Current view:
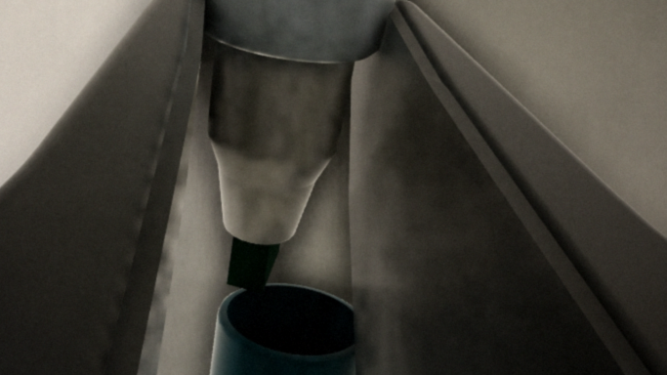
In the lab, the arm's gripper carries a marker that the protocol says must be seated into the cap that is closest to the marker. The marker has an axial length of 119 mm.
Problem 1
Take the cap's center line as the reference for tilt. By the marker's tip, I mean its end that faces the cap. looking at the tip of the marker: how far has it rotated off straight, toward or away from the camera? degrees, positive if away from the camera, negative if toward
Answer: +3°
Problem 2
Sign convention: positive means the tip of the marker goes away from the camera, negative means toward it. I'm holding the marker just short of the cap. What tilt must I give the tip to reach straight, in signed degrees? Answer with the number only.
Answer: -3
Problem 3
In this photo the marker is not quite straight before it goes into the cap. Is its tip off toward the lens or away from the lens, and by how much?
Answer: Away from the lens, 3°
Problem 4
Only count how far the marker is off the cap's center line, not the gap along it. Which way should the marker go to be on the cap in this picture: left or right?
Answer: right
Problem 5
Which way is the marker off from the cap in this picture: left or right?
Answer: left
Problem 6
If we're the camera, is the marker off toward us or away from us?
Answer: away from us
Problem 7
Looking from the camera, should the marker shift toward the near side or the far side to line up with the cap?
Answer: Near side
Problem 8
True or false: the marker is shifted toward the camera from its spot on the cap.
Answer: False
